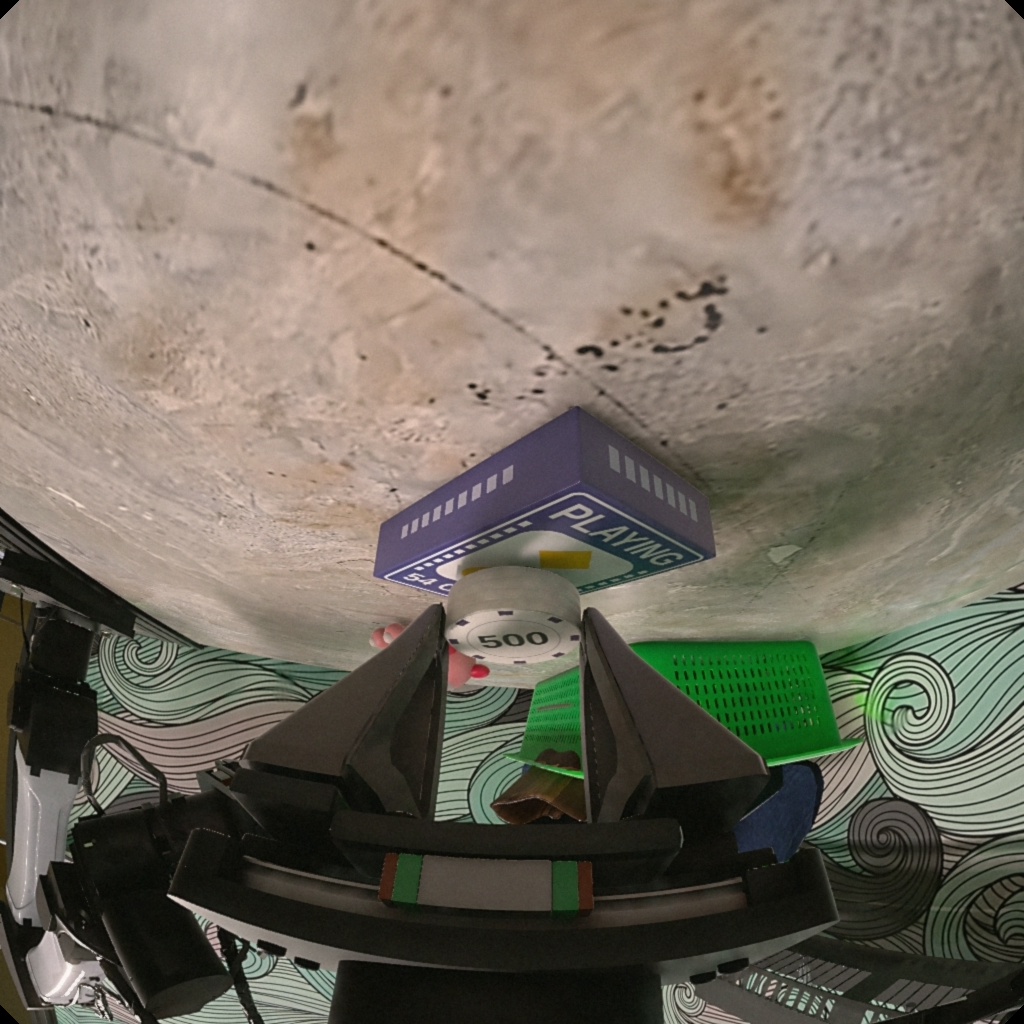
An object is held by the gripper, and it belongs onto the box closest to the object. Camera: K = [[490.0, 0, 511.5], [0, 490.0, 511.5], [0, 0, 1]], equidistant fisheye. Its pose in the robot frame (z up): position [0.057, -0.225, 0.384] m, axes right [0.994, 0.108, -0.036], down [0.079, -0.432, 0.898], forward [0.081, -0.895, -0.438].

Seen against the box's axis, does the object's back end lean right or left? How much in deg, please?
right, 1.0 degrees
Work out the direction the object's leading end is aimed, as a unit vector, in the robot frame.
[0.01, -0.22, -0.98]
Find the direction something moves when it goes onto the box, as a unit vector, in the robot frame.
[0.00, 0.00, -1.00]
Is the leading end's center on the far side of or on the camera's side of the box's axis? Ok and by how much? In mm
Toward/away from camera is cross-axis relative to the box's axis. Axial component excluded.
far side, 7 mm
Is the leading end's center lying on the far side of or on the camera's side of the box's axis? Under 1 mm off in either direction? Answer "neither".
far side
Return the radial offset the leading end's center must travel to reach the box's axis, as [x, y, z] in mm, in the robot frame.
[4.4, 7.9, 0.0]
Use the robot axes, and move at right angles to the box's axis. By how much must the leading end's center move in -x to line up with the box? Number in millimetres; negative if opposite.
-4
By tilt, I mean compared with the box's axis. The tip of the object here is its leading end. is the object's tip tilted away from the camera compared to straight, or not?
yes
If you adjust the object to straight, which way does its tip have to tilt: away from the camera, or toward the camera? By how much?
Toward the camera, 12.7 degrees
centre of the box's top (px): [532, 570]
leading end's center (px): [514, 600]
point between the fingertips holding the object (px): [514, 625]
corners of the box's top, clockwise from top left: [371, 576], [581, 480], [718, 558], [508, 614]
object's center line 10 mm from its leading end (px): [513, 630]
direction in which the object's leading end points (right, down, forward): [0.02, -0.78, 0.62]
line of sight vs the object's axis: 61.7 degrees
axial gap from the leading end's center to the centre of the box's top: 7 mm
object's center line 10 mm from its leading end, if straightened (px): [512, 632]
